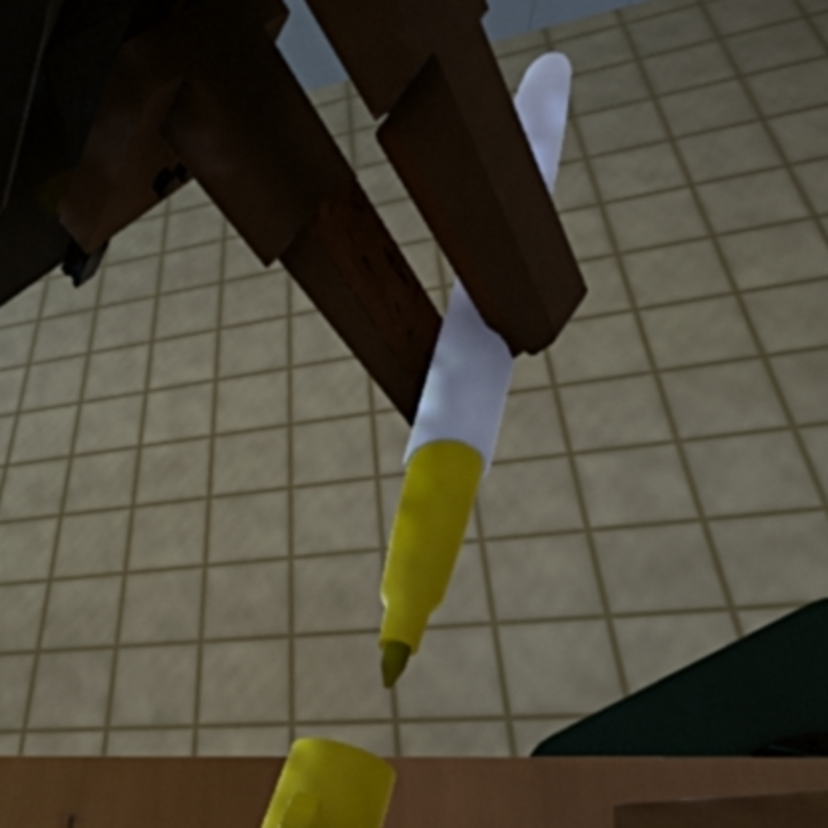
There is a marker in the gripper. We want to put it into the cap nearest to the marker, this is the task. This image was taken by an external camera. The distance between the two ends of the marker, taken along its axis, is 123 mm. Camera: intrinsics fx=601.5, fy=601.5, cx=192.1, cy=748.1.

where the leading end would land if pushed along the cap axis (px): (361, 771)
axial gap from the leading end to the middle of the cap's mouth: 12.5 mm
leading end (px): (387, 687)
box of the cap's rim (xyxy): [298, 741, 388, 780]

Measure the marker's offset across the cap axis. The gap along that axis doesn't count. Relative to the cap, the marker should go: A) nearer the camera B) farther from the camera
A

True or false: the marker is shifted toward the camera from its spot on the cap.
False
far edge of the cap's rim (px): (339, 774)
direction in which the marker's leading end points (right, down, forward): [-0.31, 0.92, -0.23]

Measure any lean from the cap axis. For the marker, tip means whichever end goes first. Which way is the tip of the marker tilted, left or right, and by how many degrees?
Right, 2.5 degrees
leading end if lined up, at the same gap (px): (370, 675)
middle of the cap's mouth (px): (342, 761)

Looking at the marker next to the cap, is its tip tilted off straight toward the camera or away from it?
Its tip is tilted off away from the camera.

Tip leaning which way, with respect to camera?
Away from the camera.
